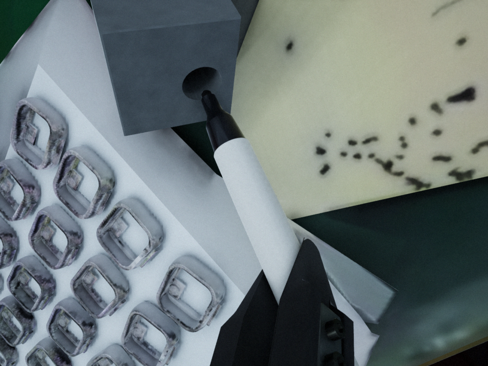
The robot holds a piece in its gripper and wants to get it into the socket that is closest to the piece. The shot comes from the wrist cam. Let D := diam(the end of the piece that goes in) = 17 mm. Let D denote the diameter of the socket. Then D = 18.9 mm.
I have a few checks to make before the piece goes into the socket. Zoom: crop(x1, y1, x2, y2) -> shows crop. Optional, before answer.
crop(130, 70, 300, 240)
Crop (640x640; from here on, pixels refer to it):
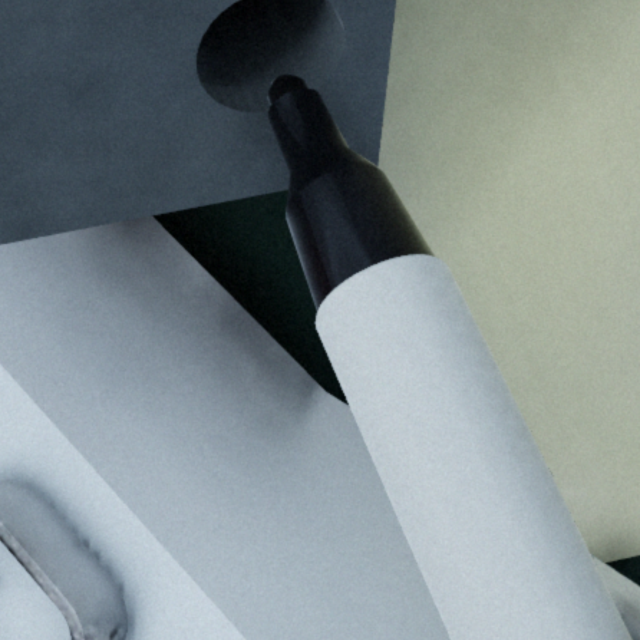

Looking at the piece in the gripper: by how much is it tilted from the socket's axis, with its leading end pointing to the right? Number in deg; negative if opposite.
-0.5

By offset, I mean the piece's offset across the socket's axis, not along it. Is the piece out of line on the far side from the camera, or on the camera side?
On the far side from the camera, 3.6 mm.

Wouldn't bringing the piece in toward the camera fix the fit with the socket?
Yes

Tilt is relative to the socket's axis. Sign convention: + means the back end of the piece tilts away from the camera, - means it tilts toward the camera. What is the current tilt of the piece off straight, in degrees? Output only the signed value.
+10.8

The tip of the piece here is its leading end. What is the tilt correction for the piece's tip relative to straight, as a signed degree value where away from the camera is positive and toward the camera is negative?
+10.8°
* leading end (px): (281, 78)
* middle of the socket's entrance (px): (271, 52)
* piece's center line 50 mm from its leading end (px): (440, 424)
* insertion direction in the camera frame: [-0.35, -0.79, 0.50]

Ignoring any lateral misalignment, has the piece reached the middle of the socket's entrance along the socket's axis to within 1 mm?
yes
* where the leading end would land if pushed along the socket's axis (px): (279, 73)
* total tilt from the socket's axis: 10.8°
